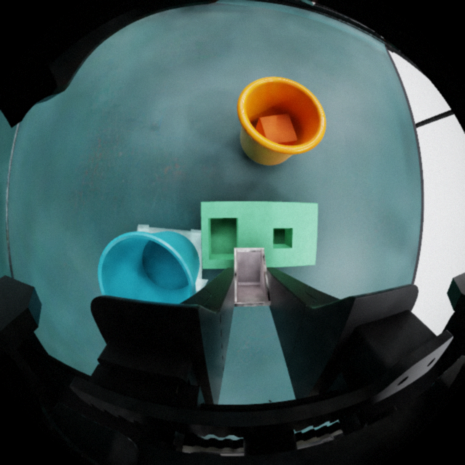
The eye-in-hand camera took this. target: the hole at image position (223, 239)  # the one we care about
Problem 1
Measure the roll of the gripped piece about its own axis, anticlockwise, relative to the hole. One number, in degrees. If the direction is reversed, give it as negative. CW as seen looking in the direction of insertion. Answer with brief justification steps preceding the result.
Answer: Across its leading end, its midline runs from [234, 268] to [262, 267]
Matched to the hole, that would run from [234, 268] to [262, 267]
So it's rolled about 0°
Answer: 0
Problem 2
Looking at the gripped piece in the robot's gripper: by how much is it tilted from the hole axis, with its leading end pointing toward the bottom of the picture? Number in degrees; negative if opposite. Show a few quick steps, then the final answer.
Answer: Leading end at [248, 268]
30 mm back along its center line: [253, 281]
If it were straight, that would be at [255, 285]
The difference has a component of 3.6 px toward the top of the picture
At about 1.89 px/mm, that's 3.6 / 1.89 = 1.9 mm
Its back end leans asin(1.9 / 30) = 4° that way, so its leading end points toward the bottom of the picture
Answer: 4
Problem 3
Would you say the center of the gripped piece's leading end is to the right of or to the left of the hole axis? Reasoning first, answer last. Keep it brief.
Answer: Leading end at [248, 268], hole at [223, 239]
Gap along the axis ≈ 11.2 mm
Pushed straight in, it lands at [246, 263]
Its miss has a component of 23.6 px to the right
Scale that way ≈ 1.46 px/mm
Offset = 23.6 / 1.46 = 16.2 mm
Answer: Right
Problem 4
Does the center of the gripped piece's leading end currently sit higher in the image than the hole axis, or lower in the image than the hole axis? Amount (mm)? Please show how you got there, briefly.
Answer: Leading end at [248, 268], hole at [223, 239]
Gap along the axis ≈ 11.2 mm
Pushed straight in, it lands at [246, 263]
Its miss has a component of 24.4 px toward the bottom of the picture
Scale that way ≈ 1.43 px/mm
Offset = 24.4 / 1.43 = 17.1 mm
Answer: 17.1 mm lower
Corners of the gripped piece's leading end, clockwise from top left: [233, 247], [263, 246], [262, 287], [234, 288]
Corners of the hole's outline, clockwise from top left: [208, 218], [238, 217], [238, 259], [209, 259]
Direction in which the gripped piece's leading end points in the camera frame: [0.01, -0.04, 1.00]
